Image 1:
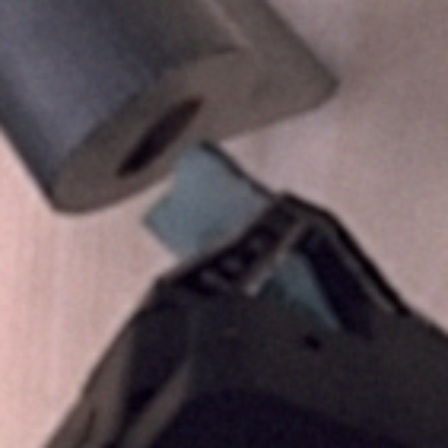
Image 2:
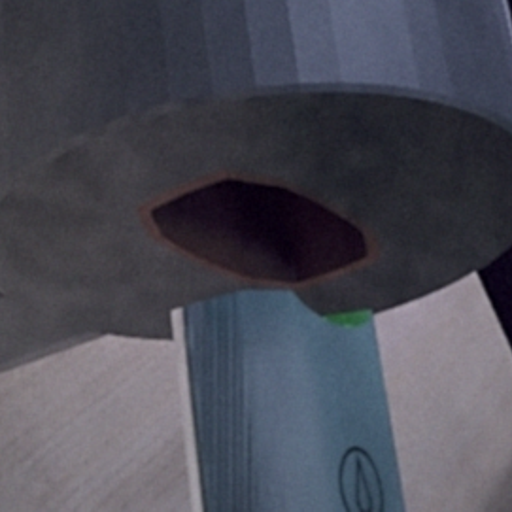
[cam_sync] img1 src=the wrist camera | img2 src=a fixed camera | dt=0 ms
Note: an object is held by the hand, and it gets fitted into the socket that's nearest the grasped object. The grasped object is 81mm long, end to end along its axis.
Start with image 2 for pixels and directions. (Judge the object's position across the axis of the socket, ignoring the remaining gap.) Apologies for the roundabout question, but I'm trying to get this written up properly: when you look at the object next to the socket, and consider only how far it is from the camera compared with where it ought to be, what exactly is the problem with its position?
It's too close to the camera
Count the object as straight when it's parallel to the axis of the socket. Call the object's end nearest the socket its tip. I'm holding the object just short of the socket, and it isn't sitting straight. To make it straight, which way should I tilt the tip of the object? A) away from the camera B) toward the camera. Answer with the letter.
A
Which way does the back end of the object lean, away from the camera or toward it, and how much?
Away from the camera, 10 degrees.
